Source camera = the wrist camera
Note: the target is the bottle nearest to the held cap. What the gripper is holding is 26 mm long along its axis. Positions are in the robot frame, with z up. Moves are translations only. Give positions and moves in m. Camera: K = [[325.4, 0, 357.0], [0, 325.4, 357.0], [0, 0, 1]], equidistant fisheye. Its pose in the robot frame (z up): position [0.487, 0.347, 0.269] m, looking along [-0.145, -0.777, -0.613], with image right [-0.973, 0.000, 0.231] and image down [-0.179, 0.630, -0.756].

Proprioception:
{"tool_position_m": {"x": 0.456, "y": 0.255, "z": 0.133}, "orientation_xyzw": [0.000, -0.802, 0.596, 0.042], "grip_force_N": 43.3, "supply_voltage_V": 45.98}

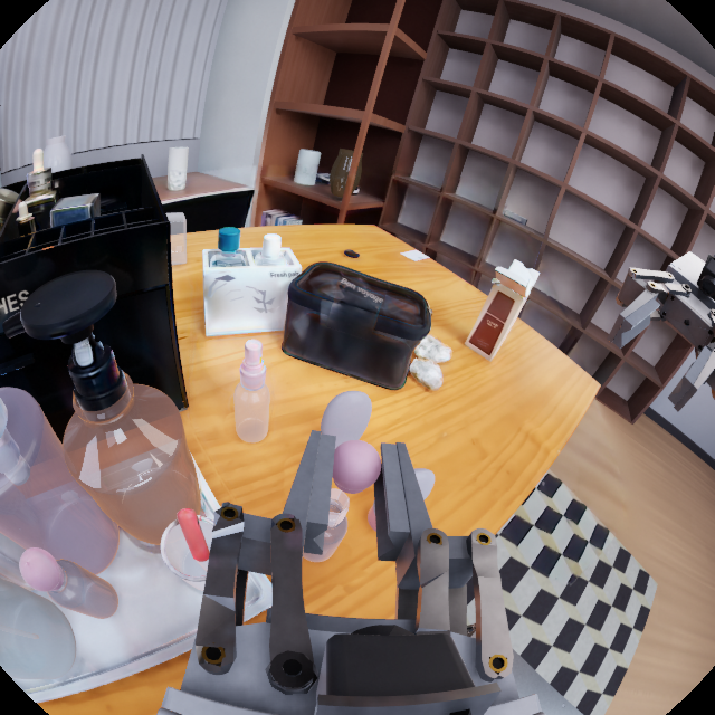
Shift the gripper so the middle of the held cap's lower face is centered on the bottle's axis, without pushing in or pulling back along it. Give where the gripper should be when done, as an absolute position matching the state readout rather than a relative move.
{"x": 0.459, "y": 0.256, "z": 0.133}
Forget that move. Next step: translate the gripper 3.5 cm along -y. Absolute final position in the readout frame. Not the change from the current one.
{"x": 0.456, "y": 0.220, "z": 0.133}
